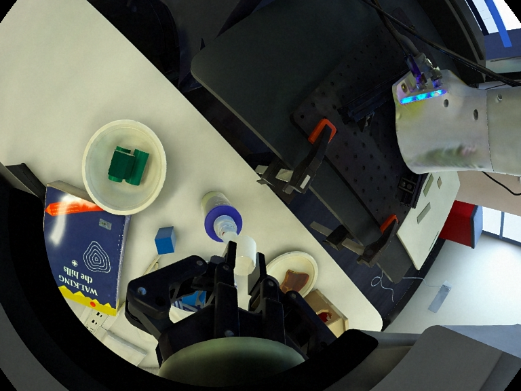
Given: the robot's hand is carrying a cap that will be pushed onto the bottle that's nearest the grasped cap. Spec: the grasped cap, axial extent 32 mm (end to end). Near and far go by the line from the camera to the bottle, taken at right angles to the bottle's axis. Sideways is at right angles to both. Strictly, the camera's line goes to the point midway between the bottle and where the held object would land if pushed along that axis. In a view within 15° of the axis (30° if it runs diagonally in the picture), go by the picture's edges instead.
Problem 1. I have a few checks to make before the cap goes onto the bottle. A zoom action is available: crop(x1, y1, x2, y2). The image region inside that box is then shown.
crop(190, 200, 290, 300)
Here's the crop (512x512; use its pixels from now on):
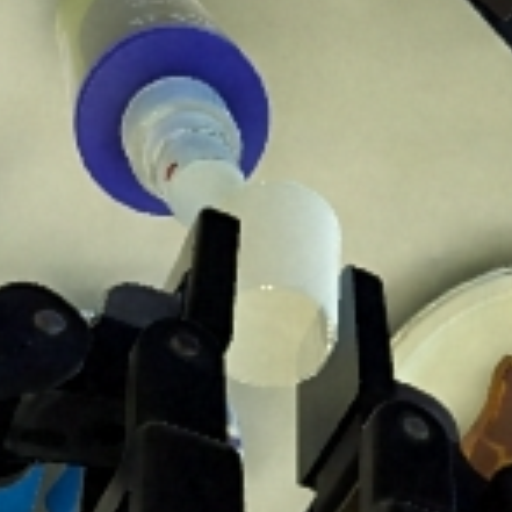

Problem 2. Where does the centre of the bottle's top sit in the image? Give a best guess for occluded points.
(208,196)

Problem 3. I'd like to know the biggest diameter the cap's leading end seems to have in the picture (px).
132 px

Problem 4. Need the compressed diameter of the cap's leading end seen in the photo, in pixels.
111 px

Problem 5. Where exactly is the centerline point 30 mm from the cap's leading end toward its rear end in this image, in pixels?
(270,333)

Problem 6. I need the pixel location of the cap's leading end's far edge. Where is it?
(300,286)

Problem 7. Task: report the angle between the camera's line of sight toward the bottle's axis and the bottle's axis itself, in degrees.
23°

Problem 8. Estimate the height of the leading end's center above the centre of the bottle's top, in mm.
32.7 mm

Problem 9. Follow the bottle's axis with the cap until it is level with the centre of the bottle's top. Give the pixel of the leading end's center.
(239,177)

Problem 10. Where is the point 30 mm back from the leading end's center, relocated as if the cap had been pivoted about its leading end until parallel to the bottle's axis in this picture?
(315,307)

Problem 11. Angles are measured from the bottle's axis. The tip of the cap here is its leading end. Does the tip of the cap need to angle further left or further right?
Further left

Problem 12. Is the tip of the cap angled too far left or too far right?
Too far right

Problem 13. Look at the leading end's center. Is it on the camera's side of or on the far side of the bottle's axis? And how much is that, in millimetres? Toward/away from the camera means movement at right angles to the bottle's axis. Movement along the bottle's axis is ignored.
camera's side, 0.6 mm

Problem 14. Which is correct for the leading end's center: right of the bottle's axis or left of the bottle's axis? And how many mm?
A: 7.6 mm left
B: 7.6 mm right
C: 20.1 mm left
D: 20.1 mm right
B

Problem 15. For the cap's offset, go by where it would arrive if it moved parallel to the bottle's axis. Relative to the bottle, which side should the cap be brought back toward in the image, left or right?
Left
